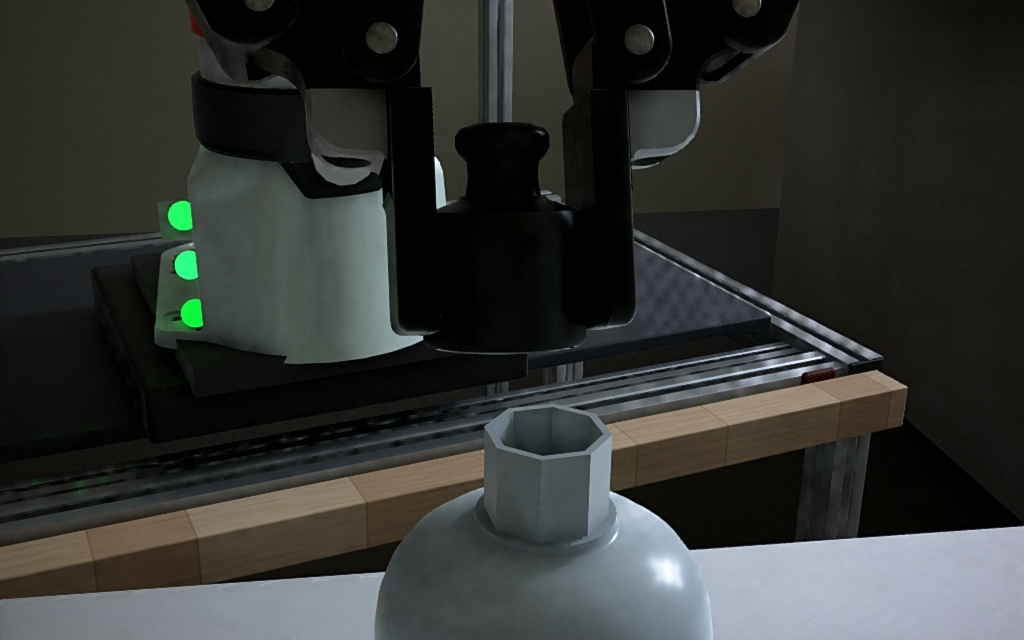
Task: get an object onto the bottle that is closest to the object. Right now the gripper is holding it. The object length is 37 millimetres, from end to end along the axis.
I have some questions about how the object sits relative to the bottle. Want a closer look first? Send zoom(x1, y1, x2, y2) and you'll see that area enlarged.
zoom(240, 120, 720, 600)
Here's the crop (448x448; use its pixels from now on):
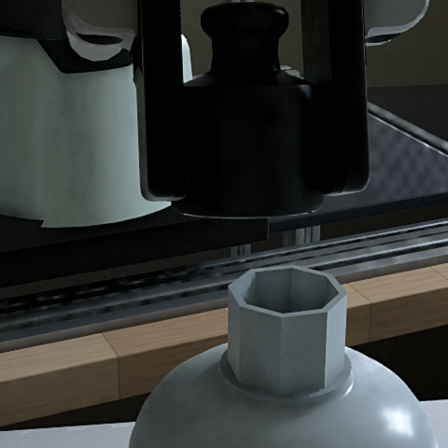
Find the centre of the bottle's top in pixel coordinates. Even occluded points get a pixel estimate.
[287, 289]
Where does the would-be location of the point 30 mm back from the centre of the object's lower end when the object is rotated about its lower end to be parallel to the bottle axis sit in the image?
[249, 46]
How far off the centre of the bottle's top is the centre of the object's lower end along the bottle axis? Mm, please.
18.0 mm
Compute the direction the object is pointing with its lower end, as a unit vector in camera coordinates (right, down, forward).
[0.02, 0.99, 0.11]
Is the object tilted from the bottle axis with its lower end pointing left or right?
Right
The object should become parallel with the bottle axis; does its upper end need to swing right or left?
Right
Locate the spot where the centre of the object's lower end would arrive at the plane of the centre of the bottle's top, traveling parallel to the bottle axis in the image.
[246, 299]
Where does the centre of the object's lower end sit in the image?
[247, 209]
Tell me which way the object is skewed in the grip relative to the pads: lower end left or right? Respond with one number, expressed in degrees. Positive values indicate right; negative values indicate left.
0
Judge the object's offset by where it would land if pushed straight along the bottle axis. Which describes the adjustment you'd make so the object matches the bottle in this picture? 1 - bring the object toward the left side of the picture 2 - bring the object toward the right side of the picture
2
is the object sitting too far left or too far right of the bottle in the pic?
too far left
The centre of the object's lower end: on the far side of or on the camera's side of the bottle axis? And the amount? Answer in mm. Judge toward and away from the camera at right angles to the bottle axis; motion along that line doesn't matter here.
Camera's side, 4.3 mm
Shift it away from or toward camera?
Away
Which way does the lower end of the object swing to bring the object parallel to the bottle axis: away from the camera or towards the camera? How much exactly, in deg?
Away, 15°
